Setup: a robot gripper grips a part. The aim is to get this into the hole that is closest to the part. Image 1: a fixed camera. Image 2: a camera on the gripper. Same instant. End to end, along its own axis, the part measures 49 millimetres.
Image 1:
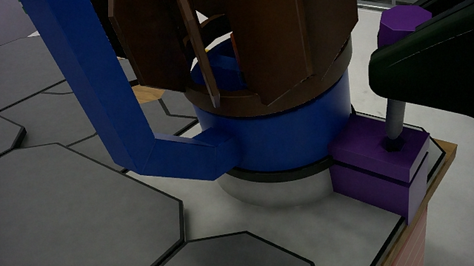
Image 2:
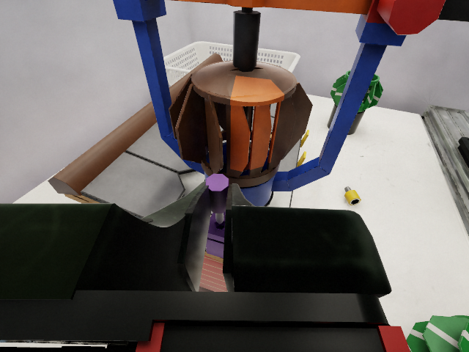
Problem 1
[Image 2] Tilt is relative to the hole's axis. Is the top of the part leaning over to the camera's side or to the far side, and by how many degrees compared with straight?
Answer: To the camera's side, 5 degrees.

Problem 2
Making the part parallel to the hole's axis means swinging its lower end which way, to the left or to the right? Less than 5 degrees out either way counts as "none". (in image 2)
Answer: none

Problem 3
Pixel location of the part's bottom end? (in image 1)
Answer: (392, 136)

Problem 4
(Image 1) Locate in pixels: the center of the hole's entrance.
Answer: (392, 142)

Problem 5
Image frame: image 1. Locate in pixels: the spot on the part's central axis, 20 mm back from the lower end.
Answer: (397, 94)

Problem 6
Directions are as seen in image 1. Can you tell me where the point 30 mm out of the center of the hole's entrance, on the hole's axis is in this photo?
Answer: (392, 77)

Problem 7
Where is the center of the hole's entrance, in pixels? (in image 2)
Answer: (220, 224)

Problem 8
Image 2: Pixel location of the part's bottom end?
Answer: (220, 222)

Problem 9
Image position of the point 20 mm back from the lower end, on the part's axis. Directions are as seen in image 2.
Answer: (219, 208)

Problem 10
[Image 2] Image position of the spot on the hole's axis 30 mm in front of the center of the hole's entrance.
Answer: (219, 200)

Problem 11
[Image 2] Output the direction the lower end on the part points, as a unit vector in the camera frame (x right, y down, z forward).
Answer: [-0.01, 0.66, 0.75]

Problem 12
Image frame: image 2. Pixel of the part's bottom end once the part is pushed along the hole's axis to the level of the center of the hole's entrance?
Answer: (220, 224)

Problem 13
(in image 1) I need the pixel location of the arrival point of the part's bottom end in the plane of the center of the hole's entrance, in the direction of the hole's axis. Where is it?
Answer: (392, 143)
